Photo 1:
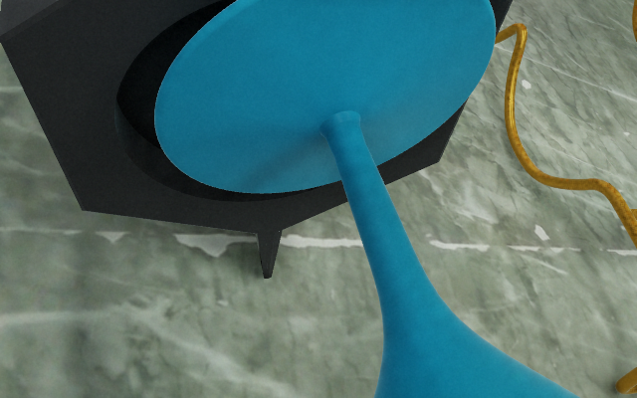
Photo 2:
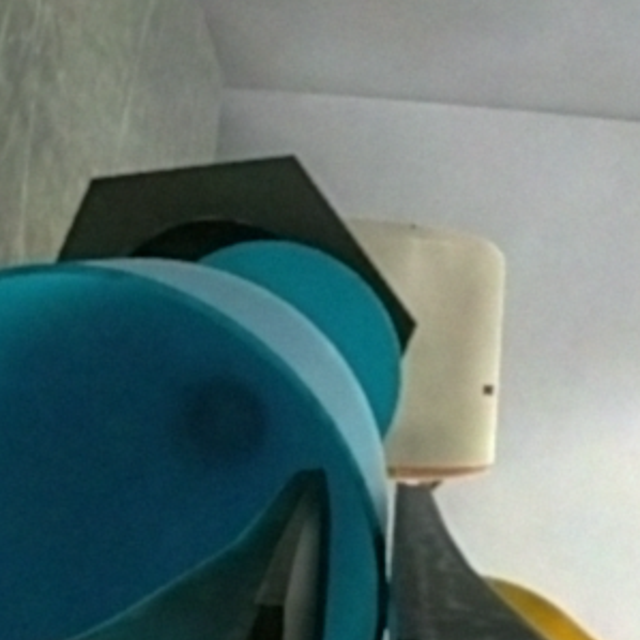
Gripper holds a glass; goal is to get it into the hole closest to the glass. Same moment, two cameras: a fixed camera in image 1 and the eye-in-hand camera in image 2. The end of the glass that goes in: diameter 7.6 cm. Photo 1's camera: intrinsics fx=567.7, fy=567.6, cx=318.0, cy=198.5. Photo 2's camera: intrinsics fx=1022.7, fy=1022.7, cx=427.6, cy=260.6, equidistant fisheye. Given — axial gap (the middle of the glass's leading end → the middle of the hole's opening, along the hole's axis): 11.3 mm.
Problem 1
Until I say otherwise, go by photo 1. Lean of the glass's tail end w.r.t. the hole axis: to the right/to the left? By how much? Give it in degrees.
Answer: right, 4°
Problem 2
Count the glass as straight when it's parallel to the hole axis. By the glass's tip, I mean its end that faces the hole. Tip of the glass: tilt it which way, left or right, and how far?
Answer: 4° to the right
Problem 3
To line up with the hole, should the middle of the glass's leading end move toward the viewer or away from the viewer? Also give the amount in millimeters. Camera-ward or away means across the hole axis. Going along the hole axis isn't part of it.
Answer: away, 15 mm
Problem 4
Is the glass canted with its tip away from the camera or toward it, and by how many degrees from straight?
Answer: Tip toward the camera, 6°
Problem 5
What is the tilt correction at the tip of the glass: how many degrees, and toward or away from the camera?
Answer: 6° away from the camera
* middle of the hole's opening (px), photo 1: [275, 117]
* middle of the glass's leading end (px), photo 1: [328, 96]
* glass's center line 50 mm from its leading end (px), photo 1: [411, 307]
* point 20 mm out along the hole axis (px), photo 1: [291, 180]
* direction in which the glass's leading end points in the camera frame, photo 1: [-0.30, -0.86, 0.41]
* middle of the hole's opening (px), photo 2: [208, 346]
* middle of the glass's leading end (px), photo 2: [269, 373]
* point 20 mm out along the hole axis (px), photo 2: [198, 349]
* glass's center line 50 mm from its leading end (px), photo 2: [235, 408]
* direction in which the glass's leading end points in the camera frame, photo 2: [0.01, -0.06, 1.00]
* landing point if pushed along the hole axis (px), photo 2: [272, 371]
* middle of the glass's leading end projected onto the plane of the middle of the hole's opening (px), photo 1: [317, 60]
